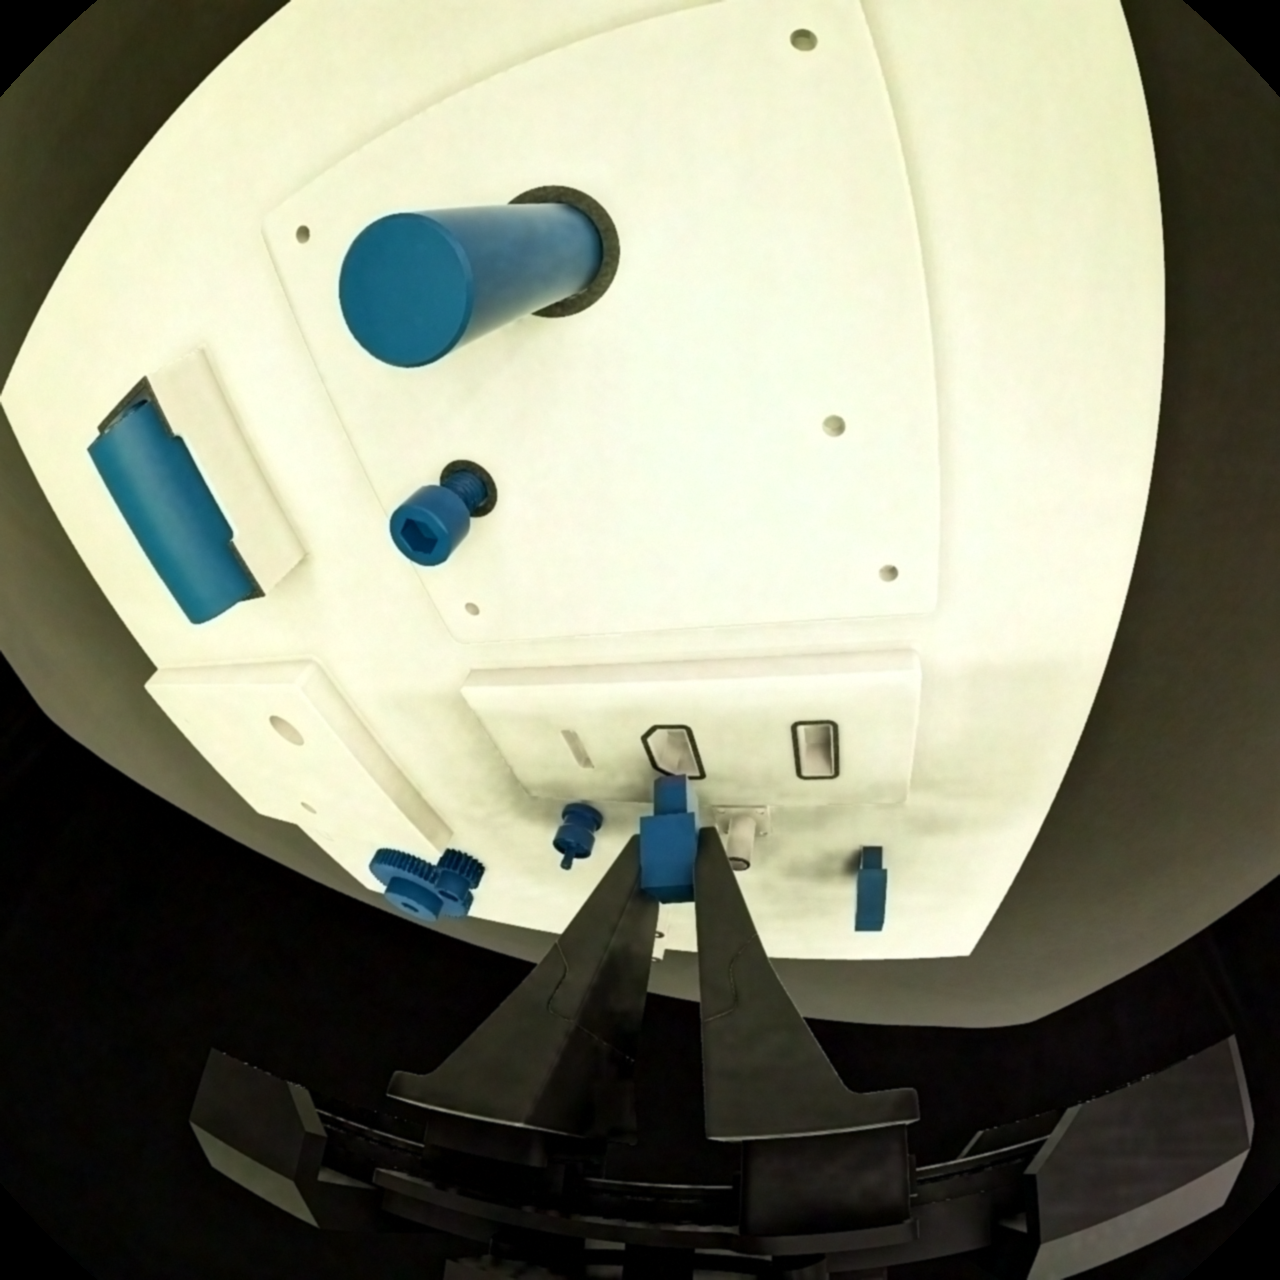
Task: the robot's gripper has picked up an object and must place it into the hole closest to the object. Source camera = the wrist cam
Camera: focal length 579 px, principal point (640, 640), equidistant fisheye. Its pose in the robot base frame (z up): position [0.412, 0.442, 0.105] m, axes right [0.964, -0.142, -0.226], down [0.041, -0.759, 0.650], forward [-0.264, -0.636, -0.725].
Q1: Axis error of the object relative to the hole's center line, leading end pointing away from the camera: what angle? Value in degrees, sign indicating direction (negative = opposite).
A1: -11
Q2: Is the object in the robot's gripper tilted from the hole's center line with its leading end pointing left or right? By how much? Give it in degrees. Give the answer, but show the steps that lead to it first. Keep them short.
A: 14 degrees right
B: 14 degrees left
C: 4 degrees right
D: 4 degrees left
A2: Leading end at (676, 788)
20 mm back along its center line: (678, 867)
If it were straight, that would be at (658, 859)
The difference has a component of 20.8 px right
At about 4.42 px/mm, that's 20.8 / 4.42 = 4.7 mm
Its tail end leans asin(4.7 / 20) = 14° that way, so its leading end points left
So: B
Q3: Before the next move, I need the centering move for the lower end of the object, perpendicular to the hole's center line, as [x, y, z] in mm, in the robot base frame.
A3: [-3.4, -2.3, 0.0]
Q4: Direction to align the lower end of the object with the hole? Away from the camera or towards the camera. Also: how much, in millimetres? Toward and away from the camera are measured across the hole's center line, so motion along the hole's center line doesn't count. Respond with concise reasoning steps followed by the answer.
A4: Leading end at (676, 788), hole at (672, 753)
Gap along the axis ≈ 12.3 mm
Pushed straight in, it lands at (685, 749)
Its miss has a component of 7.0 px towards the camera
Scale that way ≈ 2.32 px/mm
Offset = 7.0 / 2.32 = 3.0 mm
So: away, 3.0 mm
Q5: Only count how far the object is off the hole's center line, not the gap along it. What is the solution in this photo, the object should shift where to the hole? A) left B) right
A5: A
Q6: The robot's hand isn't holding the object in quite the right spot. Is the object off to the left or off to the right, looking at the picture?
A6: It's off to the right.
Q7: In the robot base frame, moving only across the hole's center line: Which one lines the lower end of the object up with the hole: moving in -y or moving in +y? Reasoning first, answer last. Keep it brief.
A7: Move right ≈ -2.8 mm, along [0.97, -0.23, 0.00]
Move away from the camera ≈ 3.0 mm, along [-0.23, -0.97, 0.00]
y: -2.8 × -0.23 + 3.0 × -0.97 = -2.3 mm
So: -y
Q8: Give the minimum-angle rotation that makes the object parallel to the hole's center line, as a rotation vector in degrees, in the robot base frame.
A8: [-13, -11, 0]
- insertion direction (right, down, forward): [0.23, -0.65, 0.73]
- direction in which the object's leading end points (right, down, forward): [0.00, -0.80, 0.60]
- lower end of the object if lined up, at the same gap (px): (663, 792)
